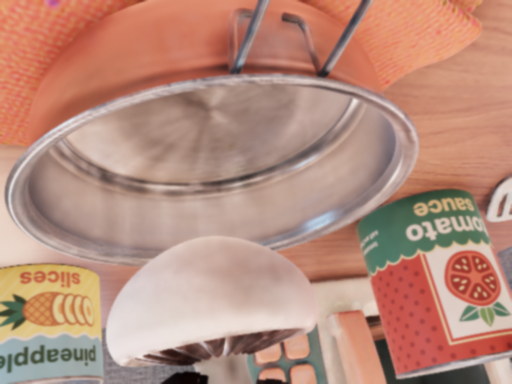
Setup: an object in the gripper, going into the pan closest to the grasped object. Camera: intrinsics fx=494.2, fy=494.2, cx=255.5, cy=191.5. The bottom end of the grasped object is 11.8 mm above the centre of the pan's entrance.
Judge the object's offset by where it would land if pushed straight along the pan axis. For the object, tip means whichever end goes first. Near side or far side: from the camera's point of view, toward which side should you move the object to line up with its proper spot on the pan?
Far side
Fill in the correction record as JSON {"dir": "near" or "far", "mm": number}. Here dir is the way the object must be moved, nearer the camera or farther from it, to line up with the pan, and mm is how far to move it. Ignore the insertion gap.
{"dir": "far", "mm": 7}
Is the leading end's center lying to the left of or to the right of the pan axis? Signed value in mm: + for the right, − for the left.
-6
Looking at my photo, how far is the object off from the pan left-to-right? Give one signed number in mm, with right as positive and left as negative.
-6 mm
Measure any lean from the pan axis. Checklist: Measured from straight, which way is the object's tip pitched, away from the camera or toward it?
The tip is pitched 3° toward the camera.
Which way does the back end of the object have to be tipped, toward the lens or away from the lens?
Toward the lens
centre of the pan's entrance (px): (220, 203)
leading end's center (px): (202, 240)
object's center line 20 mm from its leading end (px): (215, 328)
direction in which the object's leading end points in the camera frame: [-0.18, -0.91, 0.36]
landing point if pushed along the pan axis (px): (196, 194)
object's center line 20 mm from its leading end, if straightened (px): (214, 327)
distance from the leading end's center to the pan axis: 9 mm
